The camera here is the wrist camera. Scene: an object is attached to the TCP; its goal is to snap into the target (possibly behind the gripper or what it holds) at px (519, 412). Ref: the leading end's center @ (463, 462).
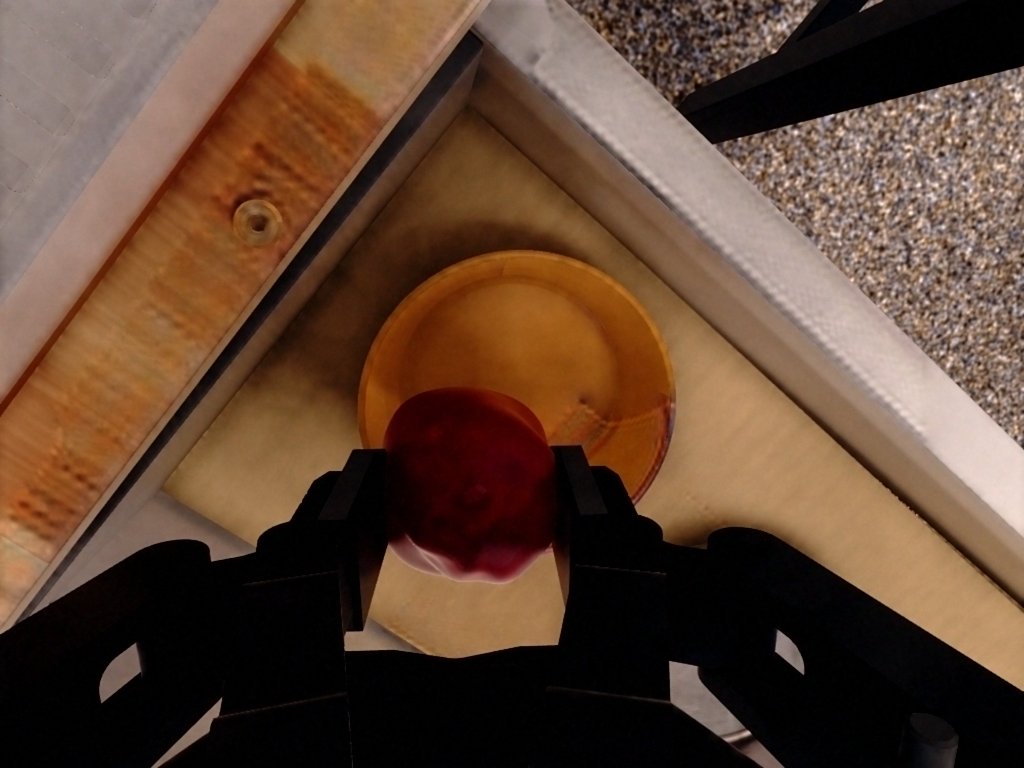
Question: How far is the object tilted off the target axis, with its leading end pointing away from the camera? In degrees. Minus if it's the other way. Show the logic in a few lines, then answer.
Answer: If it were straight, the object would be seen about 20° from end-on
It's seen about 21° from end-on
Its back end leans 21 - 20 = 1° away from the camera, so its leading end points towards the camera
Answer: -1
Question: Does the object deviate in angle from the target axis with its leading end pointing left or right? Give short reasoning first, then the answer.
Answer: Leading end at (463, 462)
30 mm back along its center line: (480, 511)
If it were straight, that would be at (468, 511)
The difference has a component of 11.5 px right
At about 4.84 px/mm, that's 11.5 / 4.84 = 2.4 mm
Its back end leans asin(2.4 / 30) = 5° that way, so its leading end points left
Answer: Left
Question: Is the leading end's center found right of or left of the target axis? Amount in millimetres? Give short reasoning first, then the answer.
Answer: Leading end at (463, 462), target at (519, 412)
Gap along the axis ≈ 7.6 mm
Pushed straight in, it lands at (462, 452)
Its miss has a component of 64.5 px left
Scale that way ≈ 3.88 px/mm
Offset = 64.5 / 3.88 = 16.6 mm
Answer: 16.6 mm left
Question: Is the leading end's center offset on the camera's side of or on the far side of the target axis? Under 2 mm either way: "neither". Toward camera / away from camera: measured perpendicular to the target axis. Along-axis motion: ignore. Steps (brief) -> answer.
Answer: Leading end at (463, 462), target at (519, 412)
Gap along the axis ≈ 7.6 mm
Pushed straight in, it lands at (462, 452)
Its miss has a component of 25.2 px away from the camera
Scale that way ≈ 3.69 px/mm
Offset = 25.2 / 3.69 = 6.8 mm
Answer: Far side
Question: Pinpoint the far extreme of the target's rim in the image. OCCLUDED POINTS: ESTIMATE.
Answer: (549, 548)
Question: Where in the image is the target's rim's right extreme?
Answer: (667, 378)
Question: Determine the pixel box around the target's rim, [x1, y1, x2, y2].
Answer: [367, 258, 668, 548]
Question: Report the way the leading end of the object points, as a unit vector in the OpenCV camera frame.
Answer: [-0.18, -0.24, 0.96]
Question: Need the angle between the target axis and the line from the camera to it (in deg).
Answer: 17
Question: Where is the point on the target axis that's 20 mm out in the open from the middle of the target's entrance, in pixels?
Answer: (529, 436)
